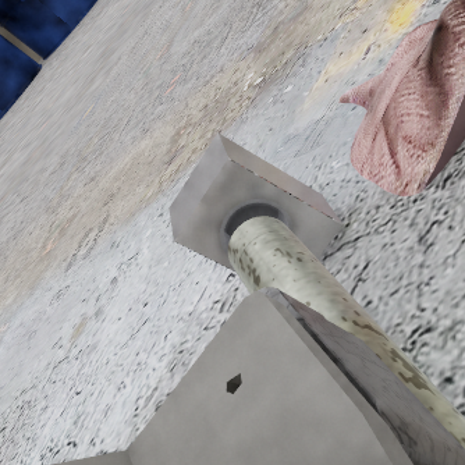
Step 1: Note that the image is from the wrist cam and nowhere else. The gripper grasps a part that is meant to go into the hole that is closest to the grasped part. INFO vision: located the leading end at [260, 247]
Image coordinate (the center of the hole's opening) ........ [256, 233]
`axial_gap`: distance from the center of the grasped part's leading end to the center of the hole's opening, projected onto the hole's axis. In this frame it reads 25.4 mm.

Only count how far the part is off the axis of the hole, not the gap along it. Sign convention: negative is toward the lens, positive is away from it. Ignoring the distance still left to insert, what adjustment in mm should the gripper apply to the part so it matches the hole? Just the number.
3.3

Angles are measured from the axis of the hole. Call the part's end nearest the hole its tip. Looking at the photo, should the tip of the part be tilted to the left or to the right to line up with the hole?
To the right.

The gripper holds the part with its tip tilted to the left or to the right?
The tip is tilted to the left.

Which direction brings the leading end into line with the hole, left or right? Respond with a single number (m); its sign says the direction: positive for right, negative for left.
0.0009

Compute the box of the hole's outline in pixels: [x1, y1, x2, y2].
[224, 202, 288, 262]

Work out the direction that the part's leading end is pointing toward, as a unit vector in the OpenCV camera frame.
[-0.40, -0.33, 0.85]

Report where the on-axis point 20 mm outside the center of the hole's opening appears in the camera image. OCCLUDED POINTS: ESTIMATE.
[263, 248]

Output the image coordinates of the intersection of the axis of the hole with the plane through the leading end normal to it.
[264, 252]

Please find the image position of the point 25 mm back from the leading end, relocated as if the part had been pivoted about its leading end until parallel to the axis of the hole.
[269, 269]
